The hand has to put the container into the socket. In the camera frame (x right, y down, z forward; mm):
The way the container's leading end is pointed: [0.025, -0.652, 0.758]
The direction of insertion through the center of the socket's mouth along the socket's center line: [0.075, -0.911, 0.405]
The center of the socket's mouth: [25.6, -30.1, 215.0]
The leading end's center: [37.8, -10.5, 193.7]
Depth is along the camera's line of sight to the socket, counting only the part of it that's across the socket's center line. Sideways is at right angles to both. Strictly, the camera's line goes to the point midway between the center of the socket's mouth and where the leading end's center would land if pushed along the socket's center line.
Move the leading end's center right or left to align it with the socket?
left

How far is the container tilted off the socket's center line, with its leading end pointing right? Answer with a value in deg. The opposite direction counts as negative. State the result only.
-6

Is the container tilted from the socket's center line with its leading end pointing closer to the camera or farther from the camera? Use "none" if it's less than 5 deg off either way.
farther

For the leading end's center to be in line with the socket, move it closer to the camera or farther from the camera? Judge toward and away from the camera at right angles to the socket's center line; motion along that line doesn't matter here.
farther
